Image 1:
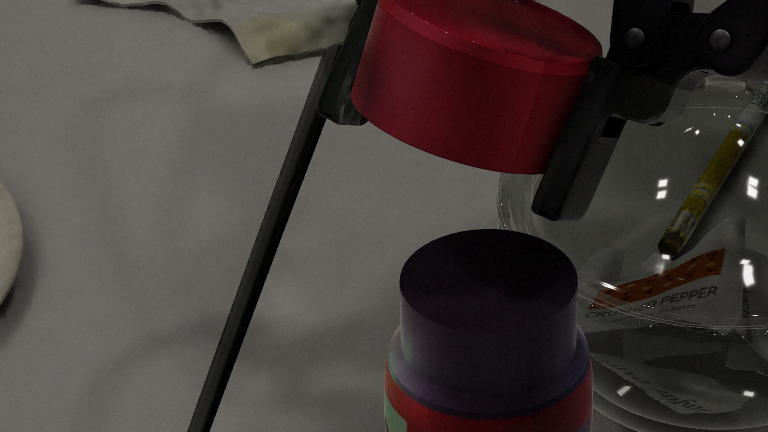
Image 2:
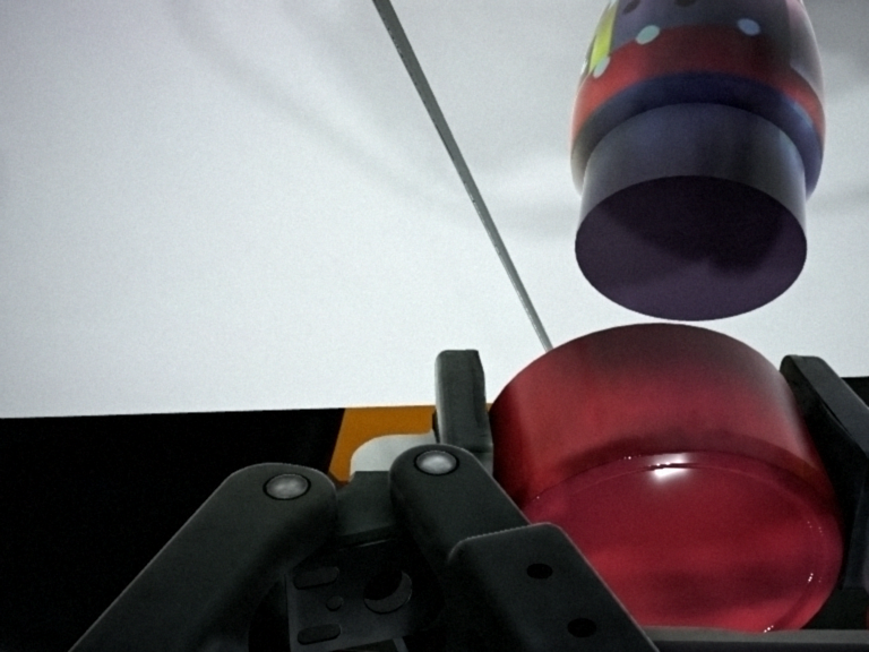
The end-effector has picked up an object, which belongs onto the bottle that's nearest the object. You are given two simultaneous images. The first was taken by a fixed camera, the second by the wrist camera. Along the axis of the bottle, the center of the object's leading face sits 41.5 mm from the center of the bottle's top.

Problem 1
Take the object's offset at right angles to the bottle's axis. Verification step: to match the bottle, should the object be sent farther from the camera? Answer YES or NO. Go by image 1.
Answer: NO

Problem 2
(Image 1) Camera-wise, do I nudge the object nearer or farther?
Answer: nearer

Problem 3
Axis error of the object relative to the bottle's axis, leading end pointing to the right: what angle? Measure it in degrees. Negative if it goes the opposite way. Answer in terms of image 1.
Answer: -17

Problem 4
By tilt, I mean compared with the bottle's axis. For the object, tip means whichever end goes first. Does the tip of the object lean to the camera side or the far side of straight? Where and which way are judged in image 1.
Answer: It leans to the camera side, by 13°.

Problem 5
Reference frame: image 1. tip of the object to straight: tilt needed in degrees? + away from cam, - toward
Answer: +13°

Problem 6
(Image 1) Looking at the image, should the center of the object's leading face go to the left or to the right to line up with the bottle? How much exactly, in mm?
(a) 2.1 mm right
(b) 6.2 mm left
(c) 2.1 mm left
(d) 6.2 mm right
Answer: d

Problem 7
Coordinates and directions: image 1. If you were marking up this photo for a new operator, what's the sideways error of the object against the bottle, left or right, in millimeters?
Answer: Left, 6.2 mm
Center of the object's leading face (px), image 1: (460, 126)
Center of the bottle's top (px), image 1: (488, 279)
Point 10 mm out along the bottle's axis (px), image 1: (488, 244)
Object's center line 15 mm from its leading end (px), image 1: (480, 66)
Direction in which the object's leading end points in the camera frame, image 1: [-0.28, 0.89, 0.35]
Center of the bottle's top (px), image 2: (686, 254)
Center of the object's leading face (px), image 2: (634, 447)
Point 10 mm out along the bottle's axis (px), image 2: (684, 297)
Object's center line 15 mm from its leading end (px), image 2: (648, 515)
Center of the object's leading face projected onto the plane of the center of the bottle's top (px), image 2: (651, 254)
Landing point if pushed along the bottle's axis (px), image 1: (462, 274)

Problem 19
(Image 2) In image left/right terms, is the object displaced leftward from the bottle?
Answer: Yes

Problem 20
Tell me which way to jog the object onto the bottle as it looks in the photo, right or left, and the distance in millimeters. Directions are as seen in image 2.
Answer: Right, 6.5 millimeters
